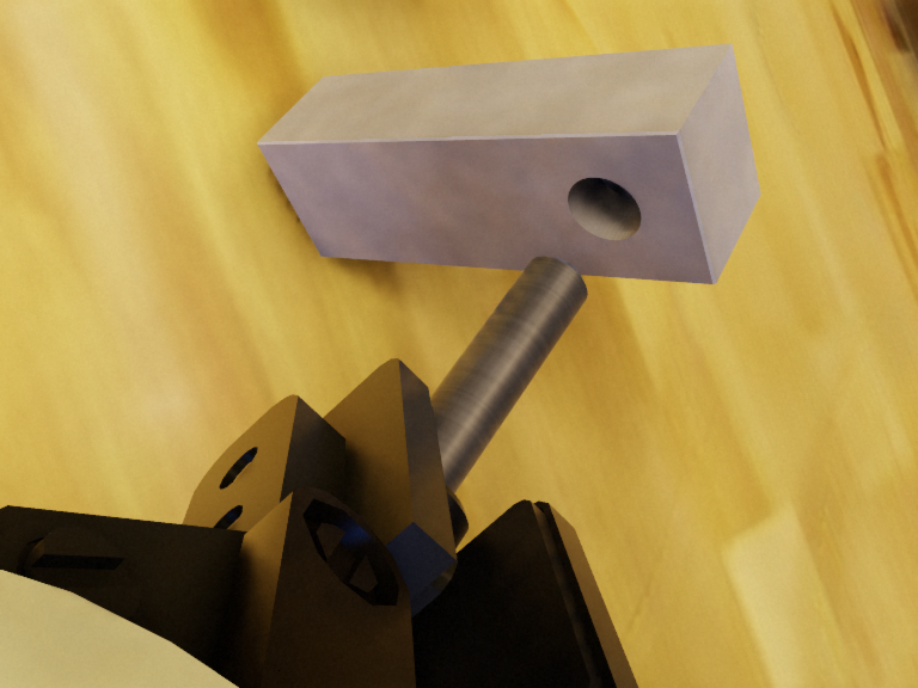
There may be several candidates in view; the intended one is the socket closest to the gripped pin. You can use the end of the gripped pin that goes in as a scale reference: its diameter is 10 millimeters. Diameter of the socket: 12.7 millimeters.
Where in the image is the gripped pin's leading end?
(562, 274)
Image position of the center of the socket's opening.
(603, 209)
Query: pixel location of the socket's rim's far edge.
(589, 232)
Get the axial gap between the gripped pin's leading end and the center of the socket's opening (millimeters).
19.0 mm
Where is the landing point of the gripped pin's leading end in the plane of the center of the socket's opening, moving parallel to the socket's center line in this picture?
(612, 195)
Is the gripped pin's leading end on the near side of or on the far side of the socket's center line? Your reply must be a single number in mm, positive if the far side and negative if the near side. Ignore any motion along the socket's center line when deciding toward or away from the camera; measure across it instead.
-3.6
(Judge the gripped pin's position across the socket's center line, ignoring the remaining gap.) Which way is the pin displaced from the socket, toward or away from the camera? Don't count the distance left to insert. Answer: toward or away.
toward
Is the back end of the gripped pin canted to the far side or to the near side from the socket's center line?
Far side
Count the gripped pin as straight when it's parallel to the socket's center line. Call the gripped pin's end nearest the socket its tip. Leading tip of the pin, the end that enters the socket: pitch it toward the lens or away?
Away
